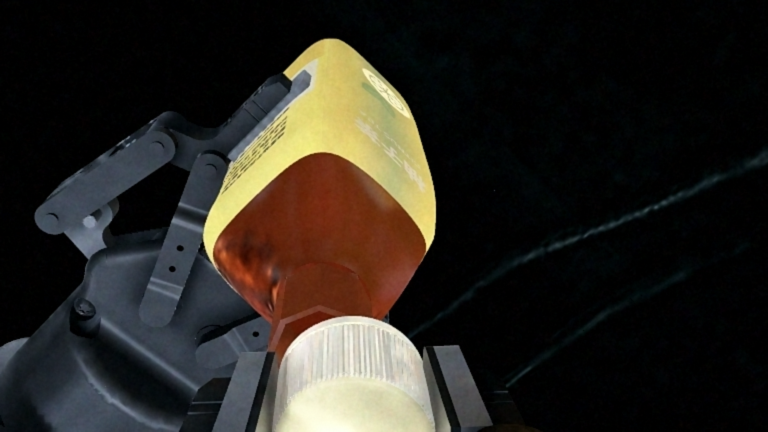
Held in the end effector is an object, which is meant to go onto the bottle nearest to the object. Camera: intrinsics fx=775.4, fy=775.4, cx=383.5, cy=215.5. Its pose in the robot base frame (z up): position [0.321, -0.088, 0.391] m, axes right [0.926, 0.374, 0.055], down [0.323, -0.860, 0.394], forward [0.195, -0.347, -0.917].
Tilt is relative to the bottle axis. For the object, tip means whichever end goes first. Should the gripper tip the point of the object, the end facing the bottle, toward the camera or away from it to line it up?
Toward the camera
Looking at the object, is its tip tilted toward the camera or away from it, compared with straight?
away
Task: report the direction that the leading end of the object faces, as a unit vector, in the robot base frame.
[0.05, -0.11, -0.99]
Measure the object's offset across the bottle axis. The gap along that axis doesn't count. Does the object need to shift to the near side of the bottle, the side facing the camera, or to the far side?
far
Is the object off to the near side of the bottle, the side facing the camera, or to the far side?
near
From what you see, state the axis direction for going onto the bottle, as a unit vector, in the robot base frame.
[0.00, 0.00, -1.00]
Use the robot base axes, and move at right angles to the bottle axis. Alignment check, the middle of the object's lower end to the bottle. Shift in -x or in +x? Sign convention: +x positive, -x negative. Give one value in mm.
-5.2
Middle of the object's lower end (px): [353, 382]
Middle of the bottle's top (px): [321, 352]
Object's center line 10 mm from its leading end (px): [353, 407]
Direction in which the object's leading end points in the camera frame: [-0.05, -0.28, 0.96]
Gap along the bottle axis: 17.0 mm
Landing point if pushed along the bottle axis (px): [351, 338]
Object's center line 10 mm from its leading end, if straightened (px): [354, 412]
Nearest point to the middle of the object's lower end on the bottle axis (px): [319, 397]
